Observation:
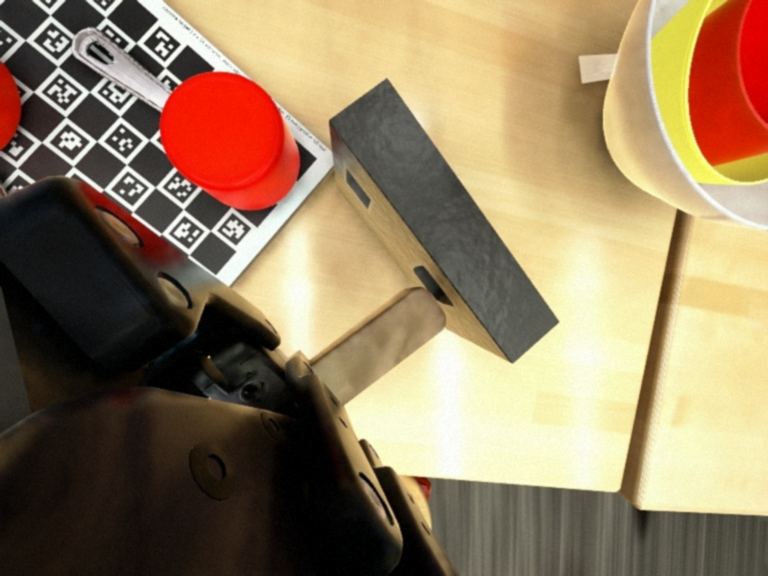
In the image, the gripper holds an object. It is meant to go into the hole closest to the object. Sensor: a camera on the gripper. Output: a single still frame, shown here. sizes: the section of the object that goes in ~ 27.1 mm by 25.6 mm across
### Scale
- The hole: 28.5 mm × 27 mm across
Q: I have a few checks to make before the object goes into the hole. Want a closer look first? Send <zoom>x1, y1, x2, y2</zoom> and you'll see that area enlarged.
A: <zoom>330, 190, 560, 420</zoom>
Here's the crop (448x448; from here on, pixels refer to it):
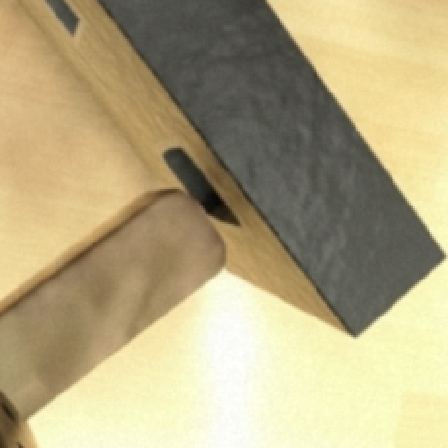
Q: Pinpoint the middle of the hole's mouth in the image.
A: [196, 186]
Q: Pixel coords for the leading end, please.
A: [188, 218]
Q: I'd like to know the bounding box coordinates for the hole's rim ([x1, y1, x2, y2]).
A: [162, 147, 240, 226]
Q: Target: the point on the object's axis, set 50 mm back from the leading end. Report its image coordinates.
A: [42, 339]
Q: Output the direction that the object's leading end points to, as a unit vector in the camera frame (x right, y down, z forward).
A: [0.76, -0.57, 0.31]
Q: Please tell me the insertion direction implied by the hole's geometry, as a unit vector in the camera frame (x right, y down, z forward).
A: [0.77, -0.63, 0.08]
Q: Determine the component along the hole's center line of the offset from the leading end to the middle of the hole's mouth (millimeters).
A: 8.8 mm
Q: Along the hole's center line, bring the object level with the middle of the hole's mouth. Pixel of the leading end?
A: [213, 198]
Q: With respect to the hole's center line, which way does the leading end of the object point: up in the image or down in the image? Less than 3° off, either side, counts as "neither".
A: neither
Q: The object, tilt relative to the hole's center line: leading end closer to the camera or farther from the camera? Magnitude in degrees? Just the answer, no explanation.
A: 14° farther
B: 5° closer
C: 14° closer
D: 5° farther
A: A
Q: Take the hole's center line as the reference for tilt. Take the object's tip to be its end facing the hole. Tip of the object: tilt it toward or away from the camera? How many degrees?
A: Toward, 14°
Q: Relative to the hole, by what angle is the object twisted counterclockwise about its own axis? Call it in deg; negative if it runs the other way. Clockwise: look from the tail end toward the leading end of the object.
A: -2
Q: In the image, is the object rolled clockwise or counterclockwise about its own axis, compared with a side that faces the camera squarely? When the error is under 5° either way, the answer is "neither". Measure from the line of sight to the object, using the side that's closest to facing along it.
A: Clockwise
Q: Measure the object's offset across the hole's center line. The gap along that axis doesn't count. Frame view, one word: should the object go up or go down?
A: up
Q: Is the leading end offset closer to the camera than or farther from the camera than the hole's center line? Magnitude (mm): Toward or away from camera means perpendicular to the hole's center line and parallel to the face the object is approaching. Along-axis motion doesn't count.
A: Hard to tell from this view: somewhere between 8.0 mm closer and 3.0 mm farther. A closer look or another angle would help.
